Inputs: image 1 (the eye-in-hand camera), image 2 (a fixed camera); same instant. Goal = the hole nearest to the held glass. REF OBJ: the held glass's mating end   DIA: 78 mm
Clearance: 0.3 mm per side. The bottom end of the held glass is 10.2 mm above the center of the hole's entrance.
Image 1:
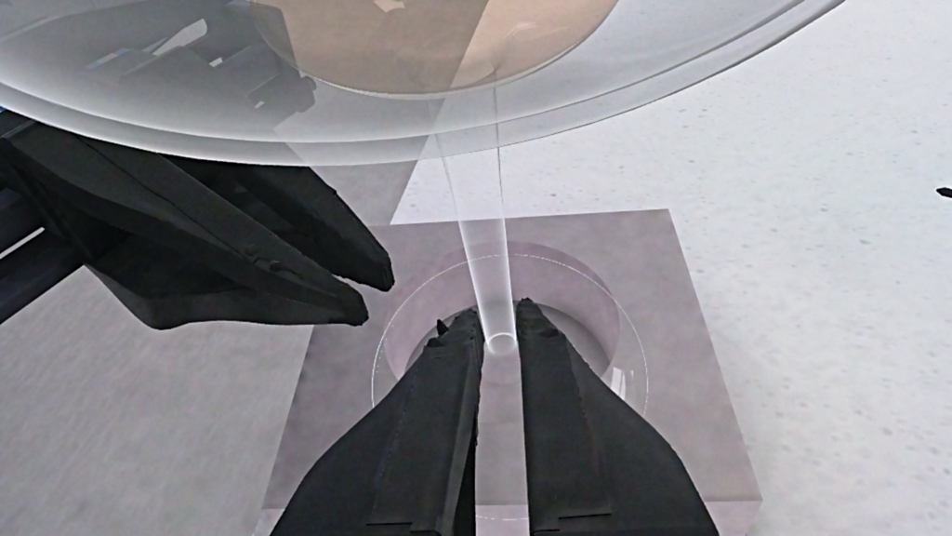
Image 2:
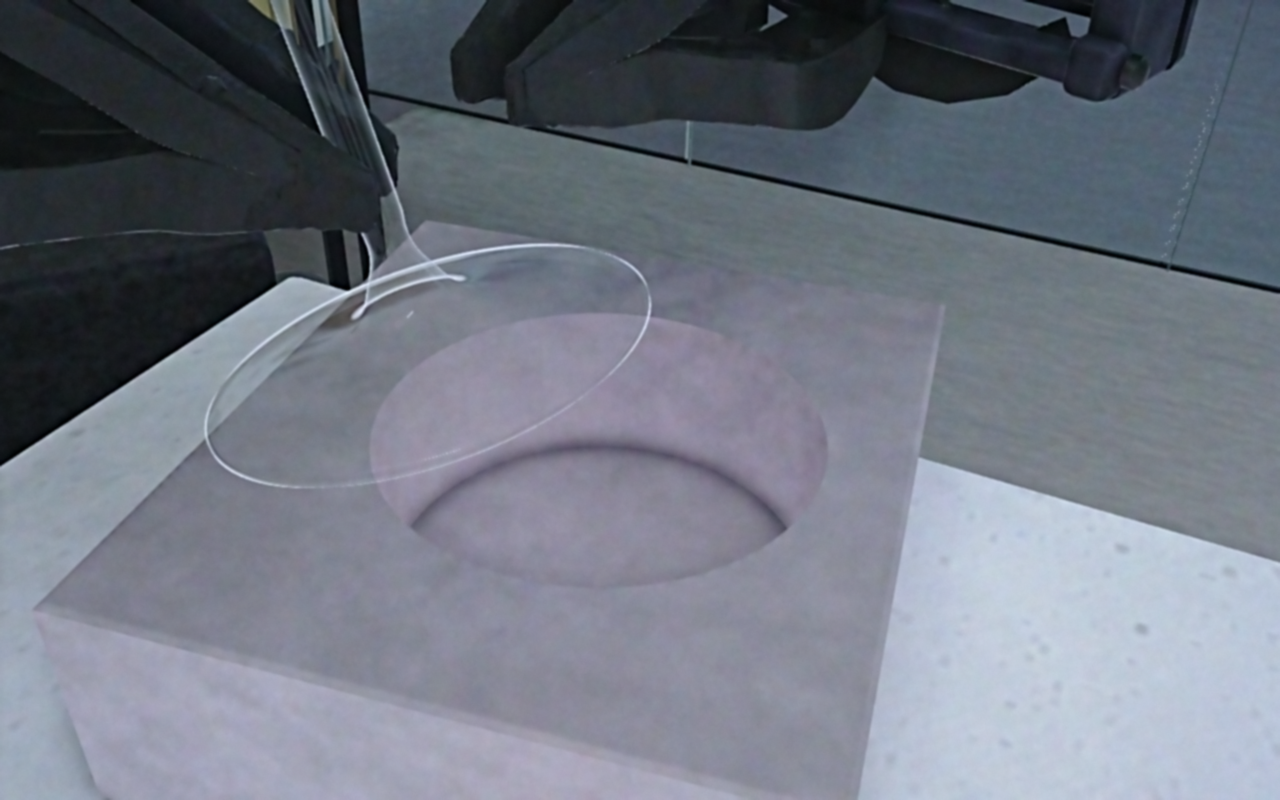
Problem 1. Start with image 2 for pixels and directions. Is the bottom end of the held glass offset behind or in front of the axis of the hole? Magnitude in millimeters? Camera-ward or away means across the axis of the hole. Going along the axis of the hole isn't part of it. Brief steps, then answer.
Image 2: bottom at (431, 357), hole at (600, 429)
Image 1: bottom at (506, 374), hole at (499, 319)
Let g be the gap along the axis, d the offset away from image 2's camera, and s the offset to the right in image 2
s ≈ -28.5 mm
In image 2 it looks 12.1 mm out along the axis: 0.81 g + 0.59 d + 0.05 s = 12.1
In image 1 it looks 0.5 mm across the axis (right is positive): -0.95 d - 0.31 s = 0.5
Solving: g = 10.3 mm, d = 8.8 mm
So: Behind, 8.8 mm
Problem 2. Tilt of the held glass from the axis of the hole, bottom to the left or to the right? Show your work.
Bottom at (431, 357)
50 mm back along its center line: (325, 76)
If it were straight, that would be at (406, 74)
The difference has a component of 85.7 px to the left
At about 6.78 px/mm, that's 85.7 / 6.78 = 12.6 mm
Its top leans asin(12.6 / 50) = 15° that way, so its bottom points to the right
So: Right
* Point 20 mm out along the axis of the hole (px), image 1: (495, 277)
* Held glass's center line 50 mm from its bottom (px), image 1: (496, 294)
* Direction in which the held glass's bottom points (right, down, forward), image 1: [0.09, 0.50, 0.86]
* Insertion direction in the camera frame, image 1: [0.10, 0.71, 0.69]
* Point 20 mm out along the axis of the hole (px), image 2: (601, 330)
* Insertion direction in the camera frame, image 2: [-0.03, 0.82, 0.57]
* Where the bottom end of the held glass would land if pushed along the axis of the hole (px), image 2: (436, 406)
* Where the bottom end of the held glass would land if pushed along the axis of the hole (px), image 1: (509, 394)
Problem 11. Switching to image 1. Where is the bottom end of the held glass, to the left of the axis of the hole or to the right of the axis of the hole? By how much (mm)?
Right, 0.5 mm
